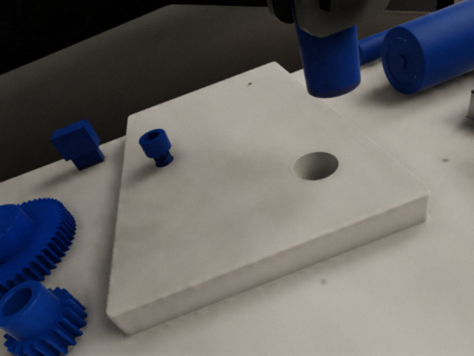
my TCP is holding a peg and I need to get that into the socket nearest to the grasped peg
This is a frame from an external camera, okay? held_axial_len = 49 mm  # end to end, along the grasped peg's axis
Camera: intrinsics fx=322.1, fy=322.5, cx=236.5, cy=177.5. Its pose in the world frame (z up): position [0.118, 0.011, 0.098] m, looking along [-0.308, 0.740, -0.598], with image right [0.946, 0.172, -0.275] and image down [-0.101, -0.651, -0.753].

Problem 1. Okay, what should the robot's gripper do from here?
Move the peg 9.6 mm to the left. Then push it straight in.

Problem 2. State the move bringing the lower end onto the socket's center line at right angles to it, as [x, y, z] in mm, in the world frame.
[-9.6, -0.5, 0.0]

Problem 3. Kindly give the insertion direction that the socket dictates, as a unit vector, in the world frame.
[0.00, 0.00, -1.00]

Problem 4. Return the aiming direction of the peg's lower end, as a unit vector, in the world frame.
[0.03, -0.01, -1.00]

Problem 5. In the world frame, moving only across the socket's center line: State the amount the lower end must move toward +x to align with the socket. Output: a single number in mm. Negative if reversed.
-9.6

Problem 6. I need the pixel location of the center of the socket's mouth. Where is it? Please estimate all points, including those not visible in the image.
(314, 165)

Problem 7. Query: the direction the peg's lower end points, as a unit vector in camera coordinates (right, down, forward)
[0.30, 0.75, 0.58]

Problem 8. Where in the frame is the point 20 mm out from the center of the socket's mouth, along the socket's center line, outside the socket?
(307, 119)

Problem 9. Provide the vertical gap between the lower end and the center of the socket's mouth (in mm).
30.1 mm

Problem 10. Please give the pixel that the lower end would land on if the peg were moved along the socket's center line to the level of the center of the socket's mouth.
(341, 161)

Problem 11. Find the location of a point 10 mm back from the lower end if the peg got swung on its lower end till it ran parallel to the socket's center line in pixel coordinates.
(330, 54)

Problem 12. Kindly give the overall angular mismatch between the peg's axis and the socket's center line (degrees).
2°
